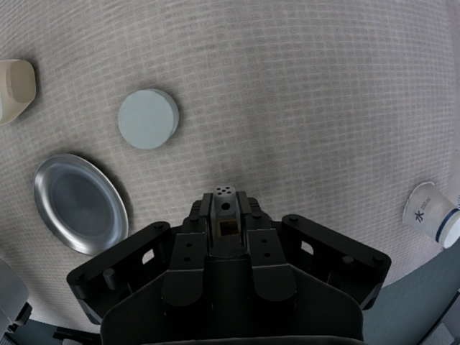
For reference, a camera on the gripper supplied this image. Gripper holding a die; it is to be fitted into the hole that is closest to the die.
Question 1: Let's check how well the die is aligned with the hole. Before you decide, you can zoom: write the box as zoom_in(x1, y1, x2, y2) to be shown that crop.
zoom_in(180, 150, 280, 250)
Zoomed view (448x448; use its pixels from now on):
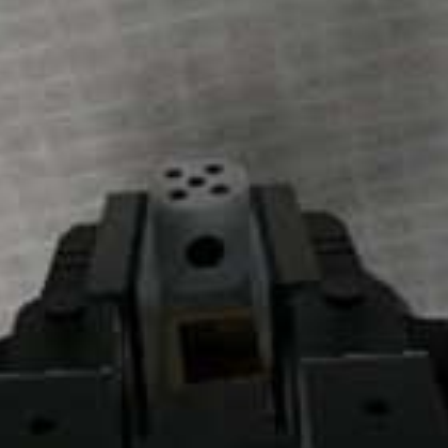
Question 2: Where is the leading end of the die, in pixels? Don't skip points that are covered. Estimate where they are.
[201, 266]
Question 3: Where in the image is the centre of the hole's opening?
[228, 346]
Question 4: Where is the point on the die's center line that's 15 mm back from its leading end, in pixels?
[196, 189]
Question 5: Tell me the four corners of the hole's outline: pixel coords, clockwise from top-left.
[175, 323], [278, 309], [287, 371], [174, 385]
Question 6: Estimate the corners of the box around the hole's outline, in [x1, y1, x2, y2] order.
[174, 309, 287, 385]
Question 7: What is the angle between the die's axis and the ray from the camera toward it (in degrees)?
55°
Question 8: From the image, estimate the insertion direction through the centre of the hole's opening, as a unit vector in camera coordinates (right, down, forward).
[0.13, 0.92, 0.38]
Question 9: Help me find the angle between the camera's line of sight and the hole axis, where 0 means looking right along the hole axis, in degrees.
54°
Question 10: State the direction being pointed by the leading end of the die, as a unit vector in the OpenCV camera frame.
[0.04, 0.90, 0.43]
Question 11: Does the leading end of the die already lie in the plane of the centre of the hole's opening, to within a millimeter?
No
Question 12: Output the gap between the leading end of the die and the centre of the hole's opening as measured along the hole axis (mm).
14.7 mm
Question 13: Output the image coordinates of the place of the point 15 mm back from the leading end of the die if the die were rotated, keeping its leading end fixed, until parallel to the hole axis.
[188, 187]
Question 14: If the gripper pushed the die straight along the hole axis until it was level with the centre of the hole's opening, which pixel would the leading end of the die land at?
[213, 337]
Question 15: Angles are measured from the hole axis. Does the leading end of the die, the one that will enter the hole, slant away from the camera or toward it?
away
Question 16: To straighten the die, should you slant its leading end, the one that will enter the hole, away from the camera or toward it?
toward
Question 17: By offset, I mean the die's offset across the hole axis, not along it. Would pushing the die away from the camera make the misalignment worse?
Yes
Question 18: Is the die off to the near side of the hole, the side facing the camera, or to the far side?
far
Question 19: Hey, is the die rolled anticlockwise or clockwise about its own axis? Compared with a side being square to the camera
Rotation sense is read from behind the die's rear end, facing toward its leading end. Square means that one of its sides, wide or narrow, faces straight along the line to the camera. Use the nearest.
Anticlockwise
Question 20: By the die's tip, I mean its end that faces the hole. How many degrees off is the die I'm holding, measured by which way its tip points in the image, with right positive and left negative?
-5°
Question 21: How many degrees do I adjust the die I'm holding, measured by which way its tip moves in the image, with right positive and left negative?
5°
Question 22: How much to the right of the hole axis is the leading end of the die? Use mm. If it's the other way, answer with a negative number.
-2.4
